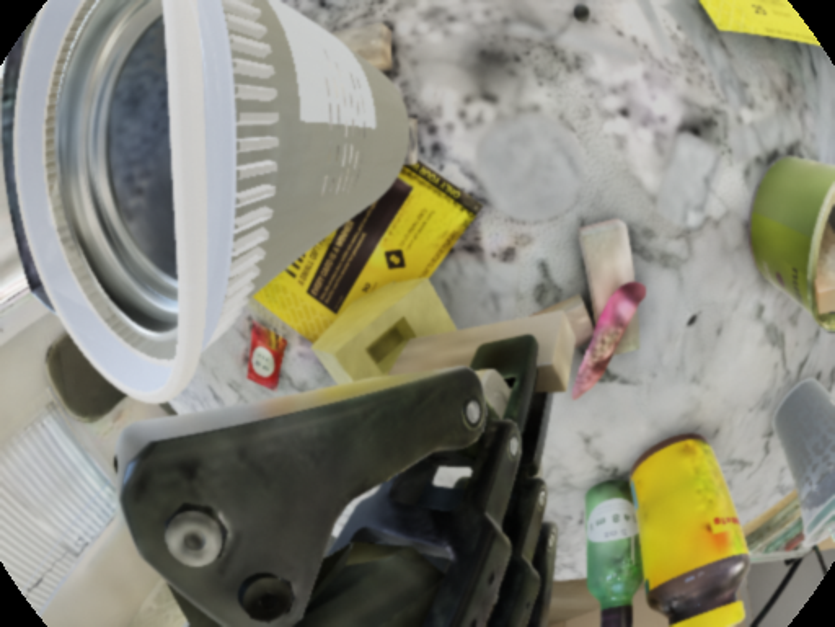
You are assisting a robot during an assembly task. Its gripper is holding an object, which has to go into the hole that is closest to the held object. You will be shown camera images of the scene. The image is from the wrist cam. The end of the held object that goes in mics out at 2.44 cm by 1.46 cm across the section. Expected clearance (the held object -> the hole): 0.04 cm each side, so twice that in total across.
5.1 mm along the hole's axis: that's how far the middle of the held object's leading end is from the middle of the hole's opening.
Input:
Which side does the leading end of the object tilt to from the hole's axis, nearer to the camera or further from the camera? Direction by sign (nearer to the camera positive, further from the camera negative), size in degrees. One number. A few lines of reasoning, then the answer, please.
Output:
Leading end at (406, 367)
50 mm back along its center line: (500, 357)
If it were straight, that would be at (483, 384)
The difference has a component of 16.4 px further from the camera
At about 1.9 px/mm, that's 16.4 / 1.9 = 8.6 mm
Its rear end leans asin(8.6 / 50) = 10° that way, so its leading end points nearer to the camera
Answer: 10
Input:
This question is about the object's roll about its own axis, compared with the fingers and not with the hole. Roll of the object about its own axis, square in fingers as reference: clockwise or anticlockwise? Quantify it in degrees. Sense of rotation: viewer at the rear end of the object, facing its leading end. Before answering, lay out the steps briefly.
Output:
Across its leading end, its midline runs from (394, 388) to (417, 348)
Square in the fingers, that would run from (392, 386) to (419, 351)
So it's rolled about 7° anticlockwise
Answer: 7° anticlockwise
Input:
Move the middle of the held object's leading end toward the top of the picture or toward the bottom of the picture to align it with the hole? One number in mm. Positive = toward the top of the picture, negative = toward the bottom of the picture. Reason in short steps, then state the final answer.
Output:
Leading end at (406, 367), hole at (393, 345)
Gap along the axis ≈ 5.1 mm
Pushed straight in, it lands at (401, 366)
Its miss has a component of 19.9 px toward the bottom of the picture
Scale that way ≈ 2.12 px/mm
Offset = 19.9 / 2.12 = 9.4 mm
Answer: 9.4
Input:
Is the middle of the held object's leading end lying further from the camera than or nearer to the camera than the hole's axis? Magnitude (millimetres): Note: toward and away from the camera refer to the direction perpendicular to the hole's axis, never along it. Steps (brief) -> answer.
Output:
Leading end at (406, 367), hole at (393, 345)
Gap along the axis ≈ 5.1 mm
Pushed straight in, it lands at (401, 366)
Its miss has a component of 11.2 px further from the camera
Scale that way ≈ 1.82 px/mm
Offset = 11.2 / 1.82 = 6.2 mm
Answer: 6.2 mm further
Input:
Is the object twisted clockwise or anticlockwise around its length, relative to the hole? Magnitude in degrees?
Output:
8° anticlockwise
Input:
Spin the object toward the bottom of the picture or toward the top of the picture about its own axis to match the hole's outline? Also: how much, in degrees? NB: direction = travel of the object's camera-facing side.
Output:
8° up
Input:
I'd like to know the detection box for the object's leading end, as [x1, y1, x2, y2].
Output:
[384, 338, 426, 398]
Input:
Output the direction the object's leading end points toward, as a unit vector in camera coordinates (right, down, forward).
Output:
[-0.71, 0.18, 0.68]
